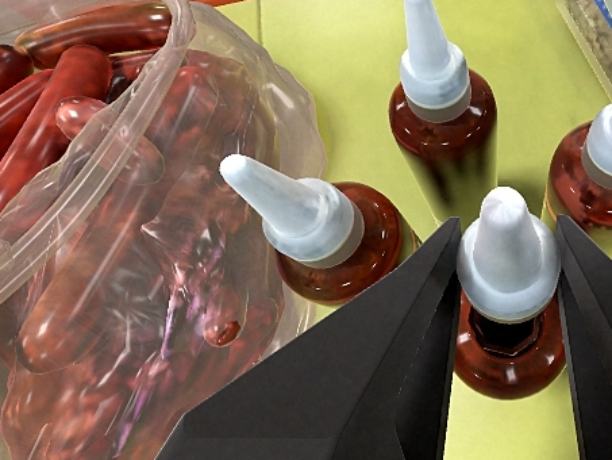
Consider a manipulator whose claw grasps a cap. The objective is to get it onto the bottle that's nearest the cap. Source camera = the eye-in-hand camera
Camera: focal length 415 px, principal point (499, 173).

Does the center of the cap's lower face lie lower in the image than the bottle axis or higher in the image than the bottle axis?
higher
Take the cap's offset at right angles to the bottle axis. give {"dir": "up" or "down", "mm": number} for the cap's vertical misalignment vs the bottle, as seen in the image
{"dir": "up", "mm": 10.4}
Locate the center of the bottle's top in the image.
(505, 313)
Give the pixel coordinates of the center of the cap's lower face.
(509, 274)
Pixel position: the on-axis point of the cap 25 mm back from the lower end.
(508, 253)
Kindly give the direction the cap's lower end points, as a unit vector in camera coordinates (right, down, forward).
[0.03, 0.42, 0.91]
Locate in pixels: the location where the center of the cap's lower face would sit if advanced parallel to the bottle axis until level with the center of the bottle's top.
(509, 277)
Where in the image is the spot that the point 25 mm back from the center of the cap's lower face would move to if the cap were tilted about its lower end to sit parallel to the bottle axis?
(507, 253)
